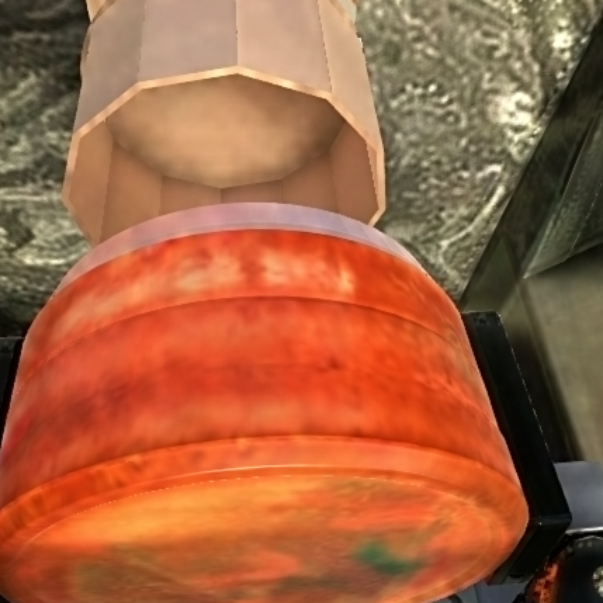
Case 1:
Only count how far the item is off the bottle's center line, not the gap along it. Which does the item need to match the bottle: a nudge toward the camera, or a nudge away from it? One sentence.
It needs a nudge away from the camera.

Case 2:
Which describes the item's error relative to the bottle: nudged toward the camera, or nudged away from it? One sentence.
It's nudged toward the camera.

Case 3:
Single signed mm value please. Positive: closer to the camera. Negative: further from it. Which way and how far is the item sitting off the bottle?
0.6

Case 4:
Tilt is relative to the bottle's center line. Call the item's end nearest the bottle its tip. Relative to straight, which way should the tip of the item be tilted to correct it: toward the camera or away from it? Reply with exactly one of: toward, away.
toward

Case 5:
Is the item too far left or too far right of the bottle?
right

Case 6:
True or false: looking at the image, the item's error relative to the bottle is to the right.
True
